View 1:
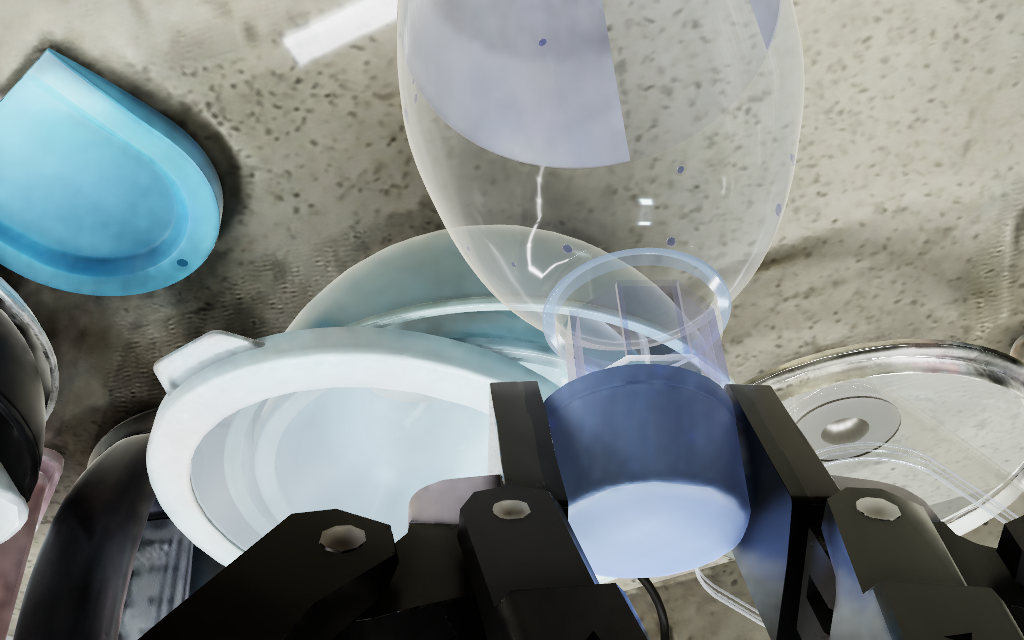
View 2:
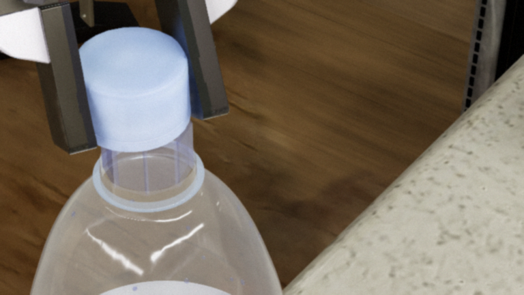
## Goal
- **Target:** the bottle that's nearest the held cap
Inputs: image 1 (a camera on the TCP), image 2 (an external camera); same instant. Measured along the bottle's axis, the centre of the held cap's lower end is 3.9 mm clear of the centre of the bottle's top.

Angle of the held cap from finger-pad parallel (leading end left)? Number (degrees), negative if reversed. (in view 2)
-1

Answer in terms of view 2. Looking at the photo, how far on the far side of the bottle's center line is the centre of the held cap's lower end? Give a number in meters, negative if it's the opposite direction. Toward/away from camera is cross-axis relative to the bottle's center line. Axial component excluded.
-0.0009

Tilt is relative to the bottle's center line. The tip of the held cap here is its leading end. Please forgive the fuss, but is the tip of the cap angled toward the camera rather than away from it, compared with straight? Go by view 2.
No

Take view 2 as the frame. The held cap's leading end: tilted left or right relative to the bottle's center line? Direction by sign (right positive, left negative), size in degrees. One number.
0
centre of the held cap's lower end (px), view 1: (633, 423)
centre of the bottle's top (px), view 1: (650, 402)
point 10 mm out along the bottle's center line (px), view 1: (658, 457)
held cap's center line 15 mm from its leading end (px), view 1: (643, 511)
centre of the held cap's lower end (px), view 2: (133, 114)
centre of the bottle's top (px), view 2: (145, 123)
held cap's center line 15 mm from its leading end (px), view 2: (130, 70)
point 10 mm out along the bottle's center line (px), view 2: (144, 93)
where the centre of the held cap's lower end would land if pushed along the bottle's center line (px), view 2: (134, 126)
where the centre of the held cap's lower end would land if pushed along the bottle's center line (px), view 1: (630, 402)

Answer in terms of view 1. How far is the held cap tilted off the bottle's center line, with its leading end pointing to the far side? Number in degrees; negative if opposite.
-1

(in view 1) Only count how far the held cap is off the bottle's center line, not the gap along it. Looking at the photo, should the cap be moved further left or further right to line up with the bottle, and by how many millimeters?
Further right, 3.0 mm

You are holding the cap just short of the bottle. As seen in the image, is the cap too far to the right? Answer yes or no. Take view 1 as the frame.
No
